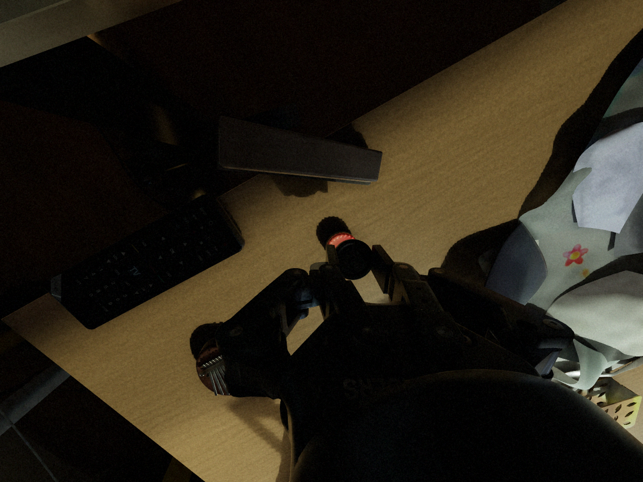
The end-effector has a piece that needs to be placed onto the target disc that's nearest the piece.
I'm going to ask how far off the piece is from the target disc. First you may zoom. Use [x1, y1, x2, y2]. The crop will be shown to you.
[290, 180, 390, 280]
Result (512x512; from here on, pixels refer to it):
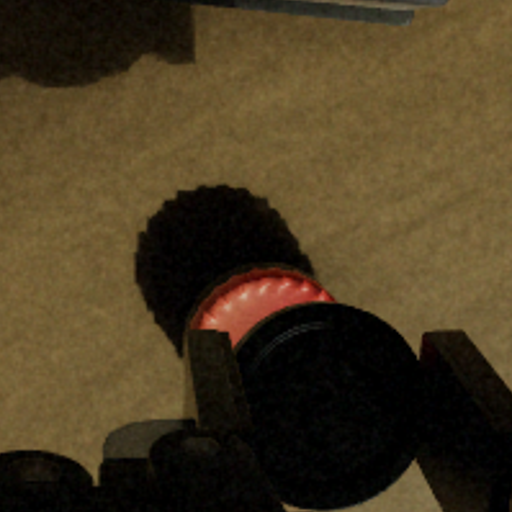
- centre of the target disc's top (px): (272, 356)
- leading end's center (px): (317, 401)
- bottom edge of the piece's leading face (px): (317, 501)
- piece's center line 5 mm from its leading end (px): (323, 406)
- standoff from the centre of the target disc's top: 34.2 mm
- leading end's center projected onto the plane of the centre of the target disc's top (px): (274, 335)
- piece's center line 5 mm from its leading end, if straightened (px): (325, 413)
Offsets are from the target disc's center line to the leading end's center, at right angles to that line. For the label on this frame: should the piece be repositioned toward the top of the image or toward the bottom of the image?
Bottom
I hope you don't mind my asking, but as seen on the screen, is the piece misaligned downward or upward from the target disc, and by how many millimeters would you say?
Upward, 4.2 mm
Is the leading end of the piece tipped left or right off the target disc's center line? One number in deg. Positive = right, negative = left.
3
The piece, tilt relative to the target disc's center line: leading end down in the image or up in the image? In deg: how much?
13° down
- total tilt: 13°
